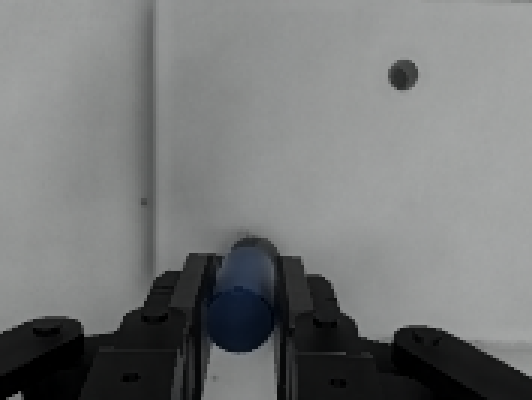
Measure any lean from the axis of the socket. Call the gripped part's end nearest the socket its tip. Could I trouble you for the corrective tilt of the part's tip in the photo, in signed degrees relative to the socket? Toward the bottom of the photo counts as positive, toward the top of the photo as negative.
+3°
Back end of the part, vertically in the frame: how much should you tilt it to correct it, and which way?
3°, up
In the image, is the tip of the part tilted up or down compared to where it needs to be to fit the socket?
up
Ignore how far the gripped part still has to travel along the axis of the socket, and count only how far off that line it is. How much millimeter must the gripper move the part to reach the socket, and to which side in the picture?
2 mm to the right
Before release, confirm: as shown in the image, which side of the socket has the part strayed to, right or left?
Left
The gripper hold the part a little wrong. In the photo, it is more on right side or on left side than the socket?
Left side
